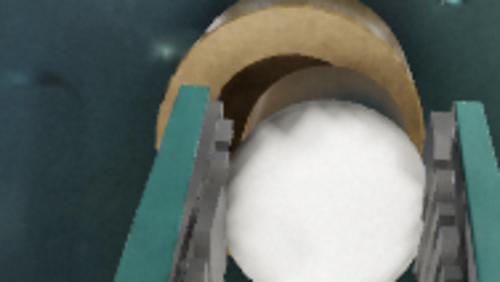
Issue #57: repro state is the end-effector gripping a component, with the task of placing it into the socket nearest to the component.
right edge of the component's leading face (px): [407, 152]
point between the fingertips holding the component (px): [326, 154]
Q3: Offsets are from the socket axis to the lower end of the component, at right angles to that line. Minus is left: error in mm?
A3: 6 mm
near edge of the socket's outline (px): [301, 54]
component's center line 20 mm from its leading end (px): [325, 201]
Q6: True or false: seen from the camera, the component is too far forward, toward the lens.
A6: True
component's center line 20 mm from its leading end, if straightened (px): [323, 194]
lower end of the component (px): [326, 144]
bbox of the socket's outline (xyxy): [204, 54, 375, 222]
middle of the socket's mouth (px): [290, 138]
